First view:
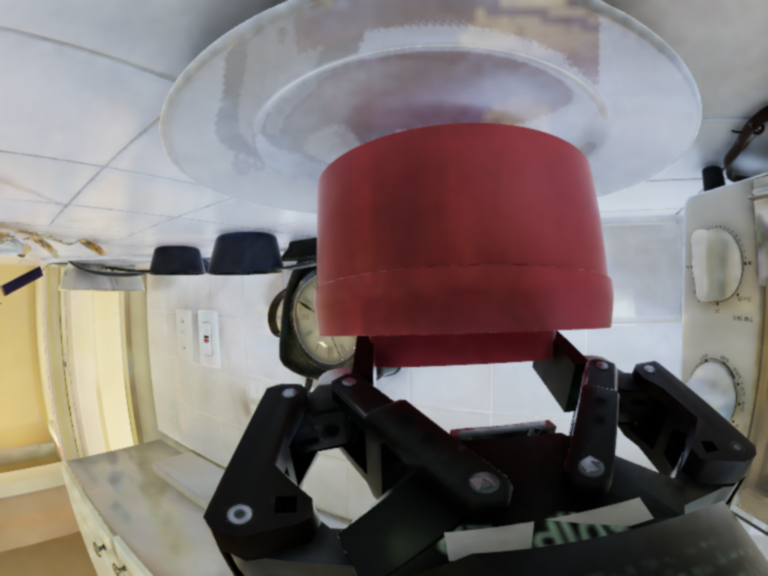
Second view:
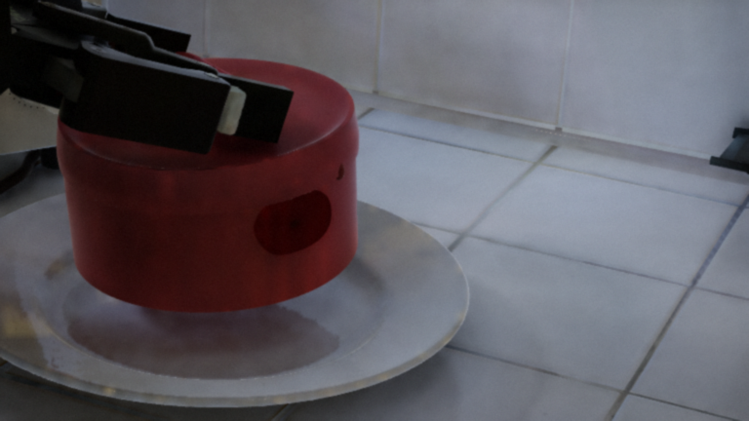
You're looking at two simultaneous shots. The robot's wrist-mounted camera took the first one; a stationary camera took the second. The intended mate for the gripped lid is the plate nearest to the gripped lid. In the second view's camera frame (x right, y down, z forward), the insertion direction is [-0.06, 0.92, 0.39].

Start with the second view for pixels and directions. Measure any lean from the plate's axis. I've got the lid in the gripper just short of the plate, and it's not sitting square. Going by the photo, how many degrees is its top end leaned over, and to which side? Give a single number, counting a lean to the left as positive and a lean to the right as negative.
5°

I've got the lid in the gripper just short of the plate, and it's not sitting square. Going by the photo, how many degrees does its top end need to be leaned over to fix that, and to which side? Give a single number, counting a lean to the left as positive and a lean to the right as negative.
-5°

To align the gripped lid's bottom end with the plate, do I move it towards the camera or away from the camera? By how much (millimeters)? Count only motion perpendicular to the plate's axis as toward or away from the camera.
13.4 mm towards

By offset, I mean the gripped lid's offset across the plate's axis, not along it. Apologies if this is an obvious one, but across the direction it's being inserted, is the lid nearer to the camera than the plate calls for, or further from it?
further

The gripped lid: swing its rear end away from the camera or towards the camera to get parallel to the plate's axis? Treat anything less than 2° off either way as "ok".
away
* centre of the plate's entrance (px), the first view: (432, 168)
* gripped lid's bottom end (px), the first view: (455, 190)
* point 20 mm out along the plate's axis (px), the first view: (435, 215)
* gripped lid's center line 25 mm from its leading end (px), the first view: (458, 246)
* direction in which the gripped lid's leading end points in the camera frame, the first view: [-0.02, -0.99, 0.11]
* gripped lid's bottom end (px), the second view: (217, 244)
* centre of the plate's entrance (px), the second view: (211, 273)
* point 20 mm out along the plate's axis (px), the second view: (212, 229)
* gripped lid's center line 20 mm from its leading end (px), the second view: (214, 200)
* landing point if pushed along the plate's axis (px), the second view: (216, 260)
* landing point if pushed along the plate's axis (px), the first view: (454, 174)

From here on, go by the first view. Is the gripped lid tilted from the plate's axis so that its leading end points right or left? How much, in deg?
1° left

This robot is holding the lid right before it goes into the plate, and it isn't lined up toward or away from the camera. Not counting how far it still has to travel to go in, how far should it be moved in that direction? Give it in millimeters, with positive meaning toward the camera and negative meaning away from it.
+10.2 mm

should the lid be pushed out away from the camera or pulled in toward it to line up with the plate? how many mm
pulled in toward the camera, 10.2 mm
